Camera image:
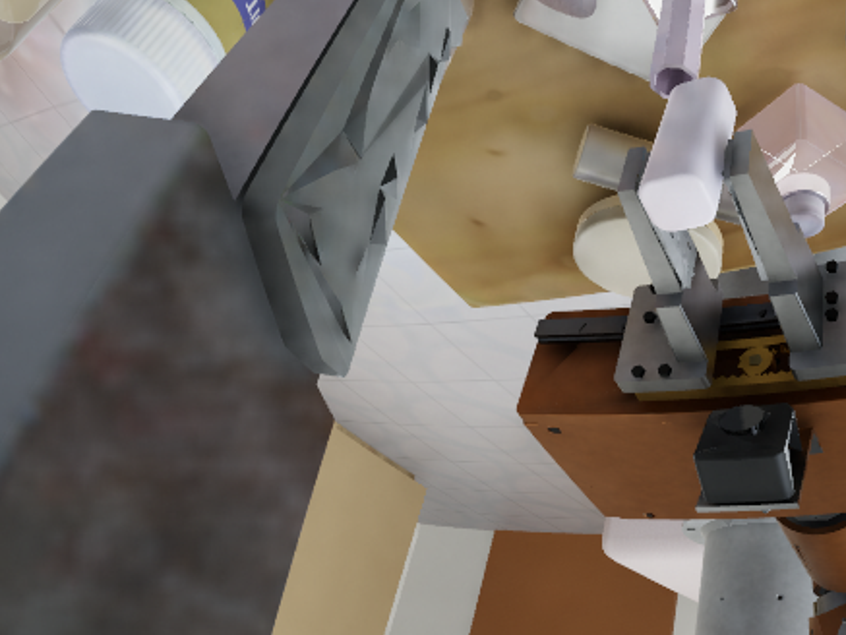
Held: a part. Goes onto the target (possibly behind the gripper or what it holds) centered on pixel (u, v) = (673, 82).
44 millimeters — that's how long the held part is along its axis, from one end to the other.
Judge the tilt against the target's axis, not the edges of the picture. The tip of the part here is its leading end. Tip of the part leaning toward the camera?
No
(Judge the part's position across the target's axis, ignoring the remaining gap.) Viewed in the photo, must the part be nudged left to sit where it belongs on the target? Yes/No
Yes
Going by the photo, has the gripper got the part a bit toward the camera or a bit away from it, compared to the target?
A bit toward the camera, 2 mm.
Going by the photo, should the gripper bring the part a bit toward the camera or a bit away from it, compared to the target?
A bit away from the camera, 2 mm.
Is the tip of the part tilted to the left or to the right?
The tip is tilted to the right.
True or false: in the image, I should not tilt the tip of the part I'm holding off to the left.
False
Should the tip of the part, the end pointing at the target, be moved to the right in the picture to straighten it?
No
